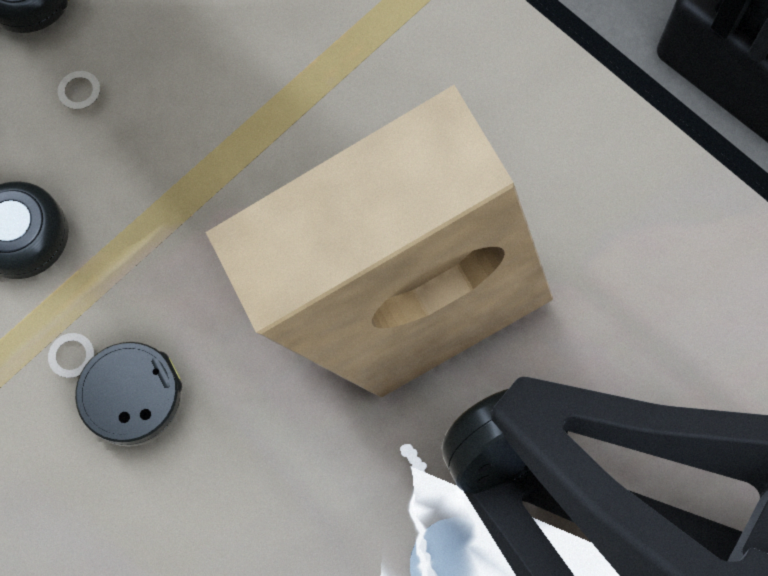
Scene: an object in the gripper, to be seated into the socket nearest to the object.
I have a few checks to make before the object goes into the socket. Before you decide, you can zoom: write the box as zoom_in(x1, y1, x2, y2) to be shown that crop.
zoom_in(320, 160, 650, 490)
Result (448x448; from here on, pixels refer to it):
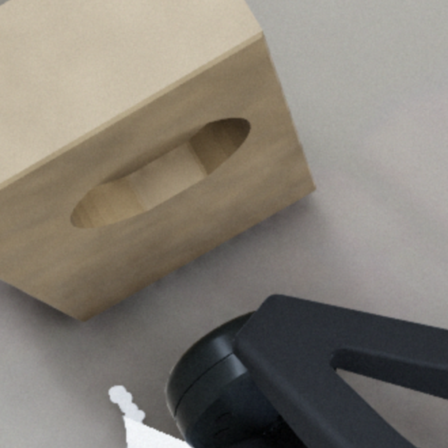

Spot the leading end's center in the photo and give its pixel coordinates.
[229, 346]

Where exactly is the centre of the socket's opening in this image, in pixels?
[161, 175]

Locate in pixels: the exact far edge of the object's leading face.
[244, 370]

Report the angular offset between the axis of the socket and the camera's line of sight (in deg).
74.9°

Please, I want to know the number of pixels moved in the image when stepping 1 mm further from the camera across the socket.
1.5

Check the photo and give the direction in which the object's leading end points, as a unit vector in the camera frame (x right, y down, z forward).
[-0.42, -0.73, 0.53]

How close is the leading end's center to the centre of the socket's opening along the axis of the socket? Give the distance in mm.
28.5 mm

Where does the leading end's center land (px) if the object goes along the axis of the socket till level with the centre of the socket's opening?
[153, 210]

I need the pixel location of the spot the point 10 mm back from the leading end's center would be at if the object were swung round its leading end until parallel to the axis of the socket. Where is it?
[257, 396]

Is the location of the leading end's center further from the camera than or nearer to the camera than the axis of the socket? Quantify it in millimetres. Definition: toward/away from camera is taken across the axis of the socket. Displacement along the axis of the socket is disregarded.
further, 18.7 mm

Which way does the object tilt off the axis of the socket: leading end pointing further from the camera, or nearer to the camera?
further

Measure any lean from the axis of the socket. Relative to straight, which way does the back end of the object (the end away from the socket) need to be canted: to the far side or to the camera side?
Far side

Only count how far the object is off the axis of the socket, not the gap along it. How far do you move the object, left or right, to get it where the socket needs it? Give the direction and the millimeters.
4.2 mm right

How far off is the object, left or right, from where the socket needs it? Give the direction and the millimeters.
4.2 mm left
